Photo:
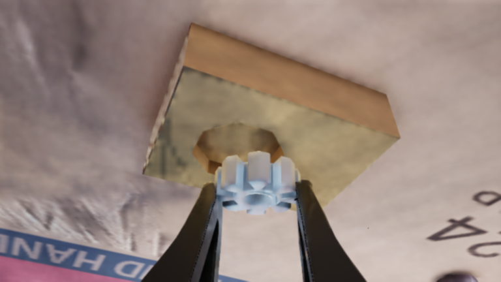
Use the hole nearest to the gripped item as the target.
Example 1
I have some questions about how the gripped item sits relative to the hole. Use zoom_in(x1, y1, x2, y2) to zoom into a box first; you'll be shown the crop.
zoom_in(190, 20, 390, 220)
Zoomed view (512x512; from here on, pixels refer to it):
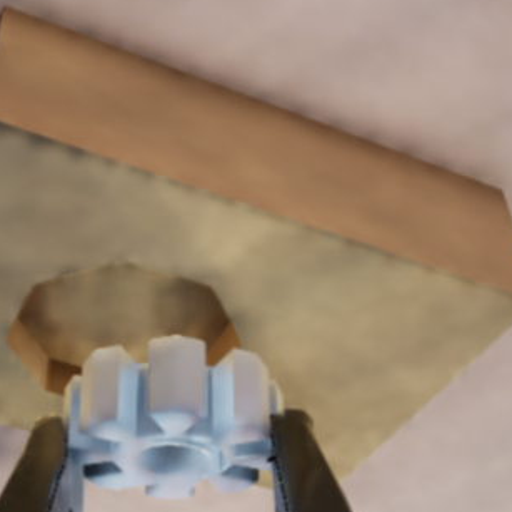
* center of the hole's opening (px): (123, 342)
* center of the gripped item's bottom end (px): (173, 387)
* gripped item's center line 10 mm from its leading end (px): (172, 448)
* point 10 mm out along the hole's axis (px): (121, 392)
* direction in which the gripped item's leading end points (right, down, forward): [0.02, -0.85, 0.52]
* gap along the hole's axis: 10.4 mm
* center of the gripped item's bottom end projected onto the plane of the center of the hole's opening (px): (173, 334)

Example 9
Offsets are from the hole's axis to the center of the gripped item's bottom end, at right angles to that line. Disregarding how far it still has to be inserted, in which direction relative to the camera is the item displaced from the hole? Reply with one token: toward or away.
toward

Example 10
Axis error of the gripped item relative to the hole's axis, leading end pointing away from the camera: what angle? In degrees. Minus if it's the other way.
-9.7

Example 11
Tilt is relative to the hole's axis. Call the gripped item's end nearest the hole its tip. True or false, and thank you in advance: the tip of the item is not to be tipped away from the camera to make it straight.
False

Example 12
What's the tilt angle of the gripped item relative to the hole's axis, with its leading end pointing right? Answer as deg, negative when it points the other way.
0.9

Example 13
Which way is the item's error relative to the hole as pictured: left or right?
Right

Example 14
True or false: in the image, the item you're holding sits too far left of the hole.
False
